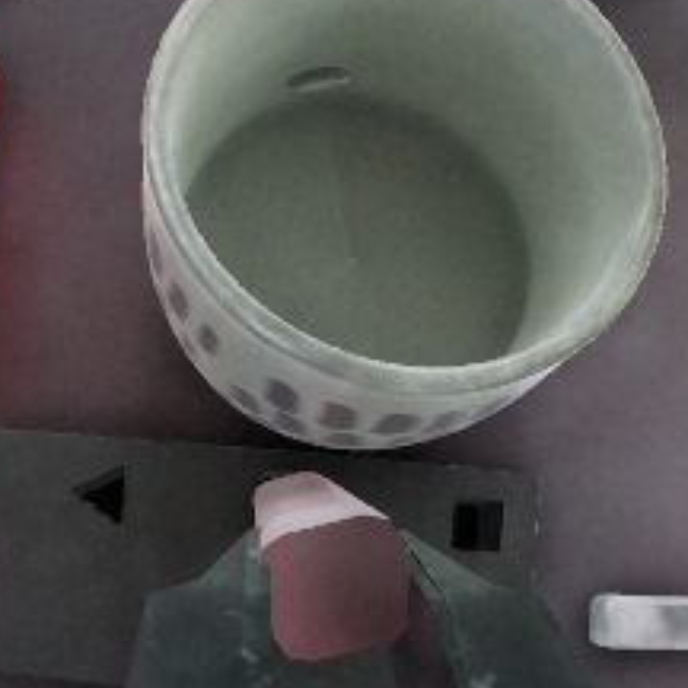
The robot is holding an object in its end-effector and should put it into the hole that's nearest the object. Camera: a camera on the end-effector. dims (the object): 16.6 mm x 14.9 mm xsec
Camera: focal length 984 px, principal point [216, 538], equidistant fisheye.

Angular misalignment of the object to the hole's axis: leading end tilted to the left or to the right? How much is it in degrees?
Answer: Right, 2 degrees
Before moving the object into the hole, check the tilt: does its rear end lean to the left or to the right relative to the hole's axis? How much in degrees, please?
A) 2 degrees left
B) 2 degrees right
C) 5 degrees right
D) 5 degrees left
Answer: A
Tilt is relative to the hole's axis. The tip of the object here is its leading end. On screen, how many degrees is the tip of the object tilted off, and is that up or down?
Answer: 7°, up
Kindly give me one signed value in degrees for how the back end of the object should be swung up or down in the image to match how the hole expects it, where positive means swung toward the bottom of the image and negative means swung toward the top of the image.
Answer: -7°
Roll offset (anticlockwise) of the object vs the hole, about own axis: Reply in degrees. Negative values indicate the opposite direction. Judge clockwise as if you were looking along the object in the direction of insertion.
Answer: 18
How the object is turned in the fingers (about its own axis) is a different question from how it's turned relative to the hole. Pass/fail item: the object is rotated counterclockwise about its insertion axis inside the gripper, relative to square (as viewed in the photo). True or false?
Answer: True
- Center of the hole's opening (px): [294, 509]
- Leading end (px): [293, 508]
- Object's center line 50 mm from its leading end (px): [306, 531]
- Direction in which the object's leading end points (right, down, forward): [0.03, -0.11, 0.99]
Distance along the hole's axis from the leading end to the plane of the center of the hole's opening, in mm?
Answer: Can't tell exactly when looking along the axis: probably 0 to 15 mm. A look from the side would help.
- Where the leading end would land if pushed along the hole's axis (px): [293, 508]
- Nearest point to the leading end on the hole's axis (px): [294, 508]
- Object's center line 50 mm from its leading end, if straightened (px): [318, 496]
